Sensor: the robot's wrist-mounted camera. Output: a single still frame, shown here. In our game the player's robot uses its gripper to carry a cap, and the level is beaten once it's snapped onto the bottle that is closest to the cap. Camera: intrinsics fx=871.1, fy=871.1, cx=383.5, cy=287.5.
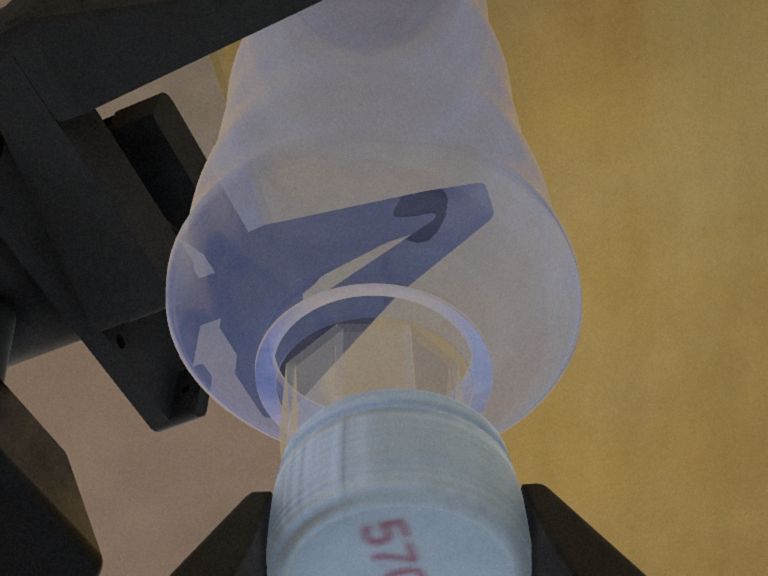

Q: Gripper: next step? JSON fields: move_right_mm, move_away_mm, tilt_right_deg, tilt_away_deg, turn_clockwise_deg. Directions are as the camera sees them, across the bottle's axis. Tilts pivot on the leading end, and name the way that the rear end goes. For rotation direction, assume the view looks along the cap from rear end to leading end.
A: {"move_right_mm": -2.9, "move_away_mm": -0.7, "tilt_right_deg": 0, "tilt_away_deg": 4, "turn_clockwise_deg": 0}
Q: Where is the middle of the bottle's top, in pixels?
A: (373, 462)
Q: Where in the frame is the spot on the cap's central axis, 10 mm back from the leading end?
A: (397, 531)
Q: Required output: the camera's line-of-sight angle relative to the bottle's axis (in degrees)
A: 48°
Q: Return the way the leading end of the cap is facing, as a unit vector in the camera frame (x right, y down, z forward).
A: [-0.02, -0.54, 0.84]
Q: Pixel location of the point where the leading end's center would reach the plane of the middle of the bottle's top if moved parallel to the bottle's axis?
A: (394, 465)
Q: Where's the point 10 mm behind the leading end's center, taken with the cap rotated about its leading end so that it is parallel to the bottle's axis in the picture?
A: (397, 534)
